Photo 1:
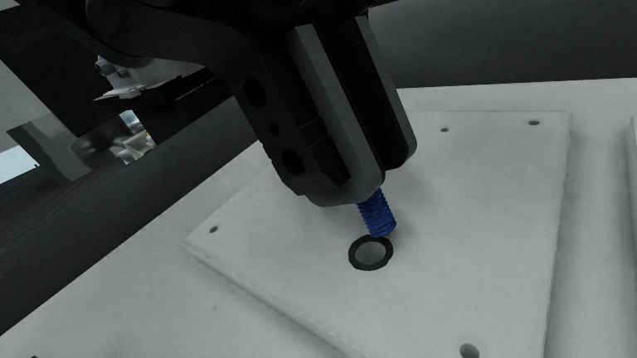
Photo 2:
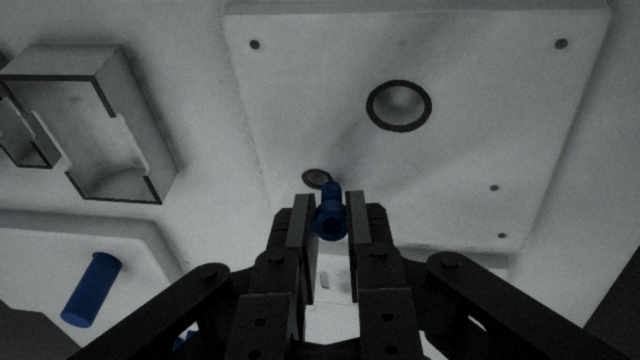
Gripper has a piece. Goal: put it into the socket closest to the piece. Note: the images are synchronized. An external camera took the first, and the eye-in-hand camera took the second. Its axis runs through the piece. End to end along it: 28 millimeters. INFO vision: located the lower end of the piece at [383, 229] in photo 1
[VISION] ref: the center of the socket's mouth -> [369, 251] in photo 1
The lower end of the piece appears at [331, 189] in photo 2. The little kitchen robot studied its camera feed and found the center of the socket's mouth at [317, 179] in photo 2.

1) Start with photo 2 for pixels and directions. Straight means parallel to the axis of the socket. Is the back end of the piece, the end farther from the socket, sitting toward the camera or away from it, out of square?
Toward the camera

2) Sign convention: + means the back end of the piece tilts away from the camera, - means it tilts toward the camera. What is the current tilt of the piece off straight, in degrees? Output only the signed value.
-23.2

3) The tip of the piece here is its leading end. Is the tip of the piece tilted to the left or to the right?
The tip is tilted to the left.

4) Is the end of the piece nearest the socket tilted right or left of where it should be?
left
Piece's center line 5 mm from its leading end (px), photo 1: [376, 214]
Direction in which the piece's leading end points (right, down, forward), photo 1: [0.45, 0.87, 0.19]
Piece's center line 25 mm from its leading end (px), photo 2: [331, 221]
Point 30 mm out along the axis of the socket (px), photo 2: [303, 239]
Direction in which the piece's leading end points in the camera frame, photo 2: [0.03, -0.43, 0.90]
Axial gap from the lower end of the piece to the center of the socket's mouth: 3 mm
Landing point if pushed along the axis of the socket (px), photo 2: [332, 183]
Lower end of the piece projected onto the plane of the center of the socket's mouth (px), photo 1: [385, 237]

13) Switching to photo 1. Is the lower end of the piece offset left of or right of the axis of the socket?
Right

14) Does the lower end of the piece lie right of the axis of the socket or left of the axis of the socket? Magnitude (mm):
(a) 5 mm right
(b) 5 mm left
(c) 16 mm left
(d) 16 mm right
a
